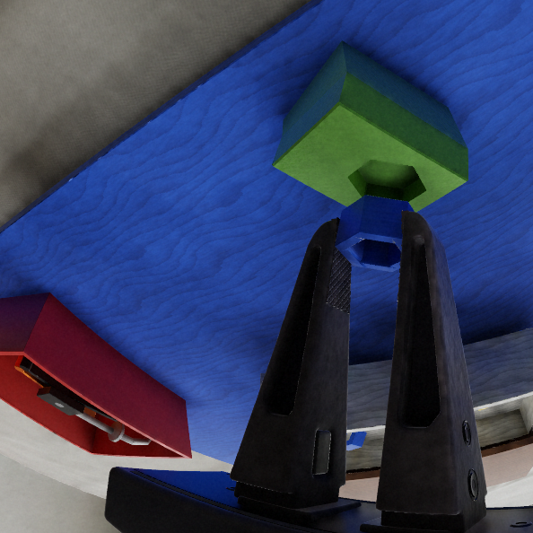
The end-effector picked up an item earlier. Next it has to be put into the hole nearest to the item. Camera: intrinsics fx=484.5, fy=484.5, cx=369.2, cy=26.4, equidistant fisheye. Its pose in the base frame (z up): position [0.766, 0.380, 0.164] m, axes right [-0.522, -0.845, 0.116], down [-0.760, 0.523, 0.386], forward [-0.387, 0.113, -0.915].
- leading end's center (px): (382, 217)
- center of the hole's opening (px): (387, 184)
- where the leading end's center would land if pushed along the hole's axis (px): (388, 171)
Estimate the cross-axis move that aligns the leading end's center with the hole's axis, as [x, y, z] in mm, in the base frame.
[-5.4, 3.5, -1.4]
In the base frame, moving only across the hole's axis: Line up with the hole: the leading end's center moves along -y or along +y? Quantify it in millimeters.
3.5 mm +y
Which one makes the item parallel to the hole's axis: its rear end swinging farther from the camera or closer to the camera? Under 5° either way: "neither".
neither
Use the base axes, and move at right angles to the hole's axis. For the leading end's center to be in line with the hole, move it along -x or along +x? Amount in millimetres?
5.4 mm -x
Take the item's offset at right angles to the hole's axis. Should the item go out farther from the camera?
Yes
